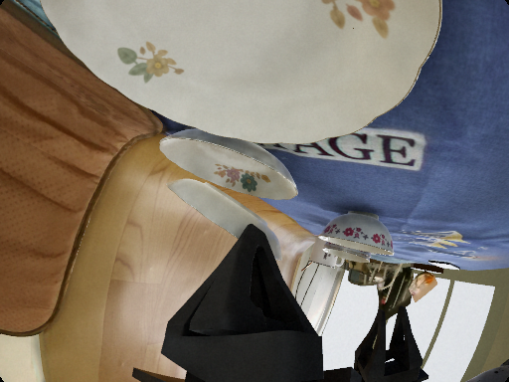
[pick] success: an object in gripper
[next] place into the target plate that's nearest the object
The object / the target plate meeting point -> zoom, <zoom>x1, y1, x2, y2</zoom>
<zoom>100, 30, 350, 280</zoom>
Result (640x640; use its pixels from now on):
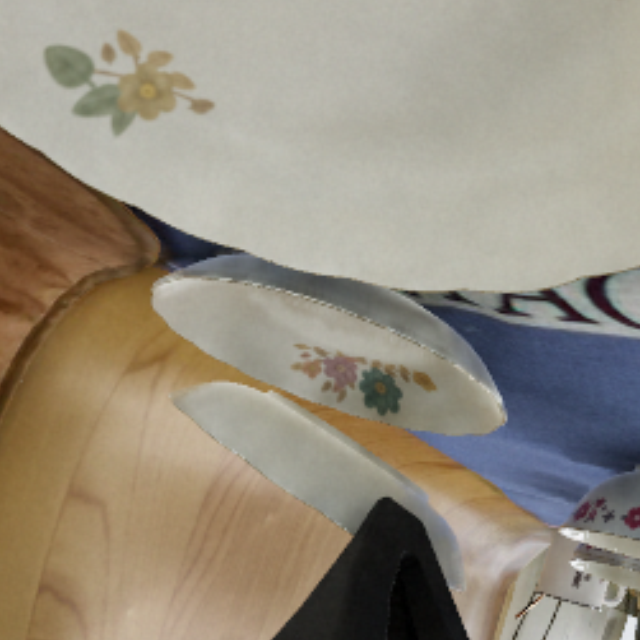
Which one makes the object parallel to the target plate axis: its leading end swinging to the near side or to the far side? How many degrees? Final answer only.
4° to the far side
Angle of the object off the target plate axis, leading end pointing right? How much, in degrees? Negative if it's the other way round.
+15
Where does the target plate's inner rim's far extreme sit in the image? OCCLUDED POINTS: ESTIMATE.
(318, 401)
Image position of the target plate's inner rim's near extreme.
(332, 308)
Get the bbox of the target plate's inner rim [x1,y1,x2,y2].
[156, 280, 497, 432]
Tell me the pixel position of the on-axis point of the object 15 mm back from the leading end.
(323, 483)
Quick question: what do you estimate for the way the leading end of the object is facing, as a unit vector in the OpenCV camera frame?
[0.54, -0.82, 0.15]
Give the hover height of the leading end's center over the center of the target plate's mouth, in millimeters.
17.2
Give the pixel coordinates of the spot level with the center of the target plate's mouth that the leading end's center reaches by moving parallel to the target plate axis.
(365, 396)
